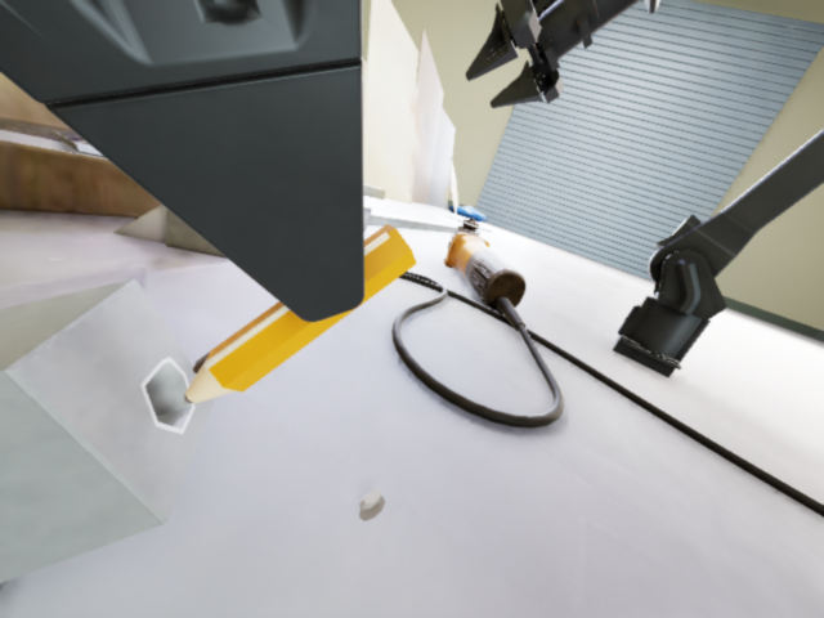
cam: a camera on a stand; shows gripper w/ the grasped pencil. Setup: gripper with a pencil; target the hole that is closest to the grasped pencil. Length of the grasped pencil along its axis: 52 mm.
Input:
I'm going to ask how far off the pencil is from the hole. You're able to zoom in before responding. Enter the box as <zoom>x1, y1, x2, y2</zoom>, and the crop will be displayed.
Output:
<zoom>90, 238, 470, 618</zoom>
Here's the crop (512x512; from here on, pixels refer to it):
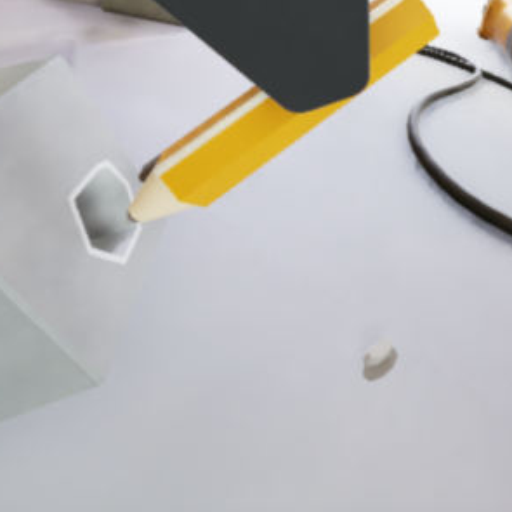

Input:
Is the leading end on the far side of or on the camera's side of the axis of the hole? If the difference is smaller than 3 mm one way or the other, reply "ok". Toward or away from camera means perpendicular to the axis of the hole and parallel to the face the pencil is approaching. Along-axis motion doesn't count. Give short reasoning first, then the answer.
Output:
Leading end at [123, 224], hole at [109, 211]
Gap along the axis ≈ 3.9 mm
Pushed straight in, it lands at [92, 233]
Its miss has a component of 21.1 px towards the camera
Scale that way ≈ 4.63 px/mm
Offset = 21.1 / 4.63 = 4.6 mm
Answer: camera's side

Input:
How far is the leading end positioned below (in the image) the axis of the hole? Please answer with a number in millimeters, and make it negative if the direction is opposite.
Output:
+2.3

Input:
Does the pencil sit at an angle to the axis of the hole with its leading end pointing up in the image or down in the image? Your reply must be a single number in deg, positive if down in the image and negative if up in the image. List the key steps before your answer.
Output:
Leading end at [123, 224]
50 mm back along its center line: [410, 15]
If it were straight, that would be at [458, 124]
The difference has a component of 113.2 px up in the image
At about 6.37 px/mm, that's 113.2 / 6.37 = 17.8 mm
Its tail end leans asin(17.8 / 50) = 21° that way, so its leading end points down in the image
Answer: +21

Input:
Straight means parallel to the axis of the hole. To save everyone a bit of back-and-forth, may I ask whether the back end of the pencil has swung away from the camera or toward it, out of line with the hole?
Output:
Toward

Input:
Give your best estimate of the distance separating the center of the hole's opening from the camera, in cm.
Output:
8.0 cm

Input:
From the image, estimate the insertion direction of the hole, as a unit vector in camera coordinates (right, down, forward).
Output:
[-0.95, 0.27, -0.18]

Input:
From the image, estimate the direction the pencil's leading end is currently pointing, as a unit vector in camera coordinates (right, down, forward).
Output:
[-0.80, 0.60, -0.08]

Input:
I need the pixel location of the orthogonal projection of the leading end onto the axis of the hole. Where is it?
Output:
[137, 203]

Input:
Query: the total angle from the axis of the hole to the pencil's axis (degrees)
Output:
22°
